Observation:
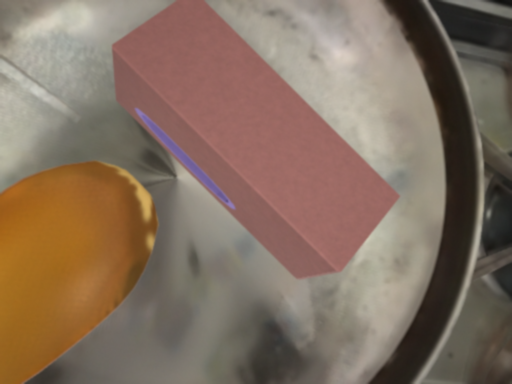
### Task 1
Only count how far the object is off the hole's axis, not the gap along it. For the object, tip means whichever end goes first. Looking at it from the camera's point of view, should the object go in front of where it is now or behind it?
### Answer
behind
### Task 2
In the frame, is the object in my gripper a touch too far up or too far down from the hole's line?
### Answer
up
